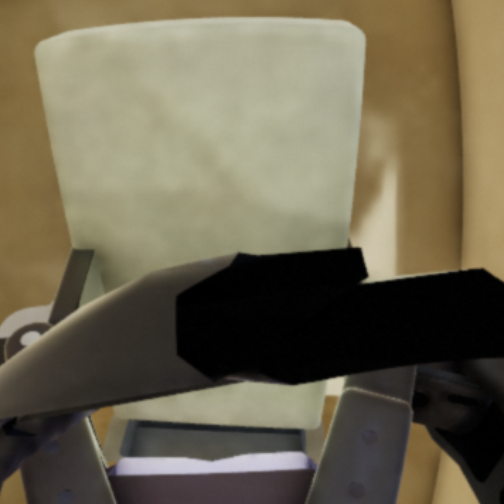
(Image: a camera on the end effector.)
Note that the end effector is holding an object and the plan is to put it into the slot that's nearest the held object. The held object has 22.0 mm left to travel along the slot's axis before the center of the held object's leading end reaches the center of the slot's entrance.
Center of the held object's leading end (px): (218,401)
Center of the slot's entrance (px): (213,436)
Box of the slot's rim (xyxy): [117, 408, 306, 466]
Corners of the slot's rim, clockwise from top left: (131,408), (305,415), (306,466), (117,456)
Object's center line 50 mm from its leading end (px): (212,274)
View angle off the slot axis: 41 deg
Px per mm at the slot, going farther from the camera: 2.1
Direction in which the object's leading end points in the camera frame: [0.05, 0.73, 0.68]
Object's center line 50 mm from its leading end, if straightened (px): (211,269)
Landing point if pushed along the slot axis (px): (220,443)
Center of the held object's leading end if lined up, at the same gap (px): (211,394)
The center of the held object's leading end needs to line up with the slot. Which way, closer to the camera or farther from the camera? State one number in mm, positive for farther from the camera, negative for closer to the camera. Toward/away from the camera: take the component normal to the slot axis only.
3.5
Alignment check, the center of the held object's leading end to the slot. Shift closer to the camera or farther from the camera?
Farther
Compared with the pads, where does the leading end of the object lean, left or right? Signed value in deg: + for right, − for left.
0
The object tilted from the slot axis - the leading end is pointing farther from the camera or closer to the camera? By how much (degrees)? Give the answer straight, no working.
Farther, 2 deg
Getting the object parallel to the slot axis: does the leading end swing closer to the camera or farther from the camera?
Closer
